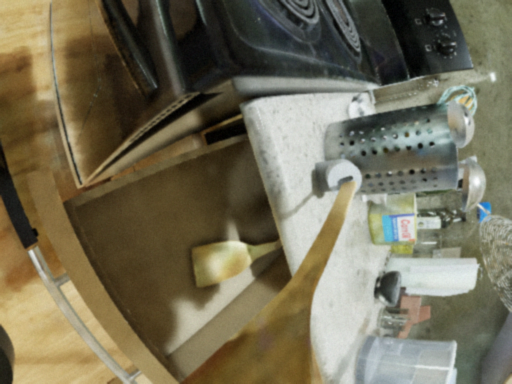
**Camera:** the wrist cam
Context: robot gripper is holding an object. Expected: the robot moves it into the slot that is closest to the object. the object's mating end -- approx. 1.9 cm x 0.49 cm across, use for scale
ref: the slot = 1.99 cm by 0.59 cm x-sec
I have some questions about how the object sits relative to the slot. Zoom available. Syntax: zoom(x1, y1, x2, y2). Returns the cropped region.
zoom(300, 160, 400, 260)
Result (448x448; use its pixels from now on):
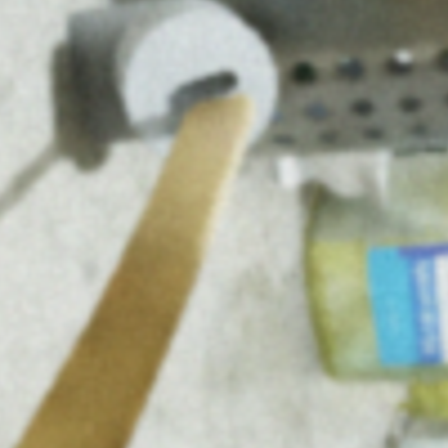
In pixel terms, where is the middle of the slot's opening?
(200, 90)
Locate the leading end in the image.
(224, 103)
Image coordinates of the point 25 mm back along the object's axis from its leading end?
(211, 137)
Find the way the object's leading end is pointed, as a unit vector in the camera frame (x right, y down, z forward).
[0.48, -0.35, 0.81]
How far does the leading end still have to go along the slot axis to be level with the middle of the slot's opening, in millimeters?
Hard to tell from this far: roughly 0 to 24 mm. A closer look would help.
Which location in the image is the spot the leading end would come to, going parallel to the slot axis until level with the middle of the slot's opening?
(221, 99)
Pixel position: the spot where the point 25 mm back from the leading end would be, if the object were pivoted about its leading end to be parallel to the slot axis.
(242, 129)
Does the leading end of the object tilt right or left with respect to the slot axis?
Right
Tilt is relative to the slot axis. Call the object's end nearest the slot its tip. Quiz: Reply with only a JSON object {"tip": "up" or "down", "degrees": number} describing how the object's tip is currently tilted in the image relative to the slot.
{"tip": "up", "degrees": 6}
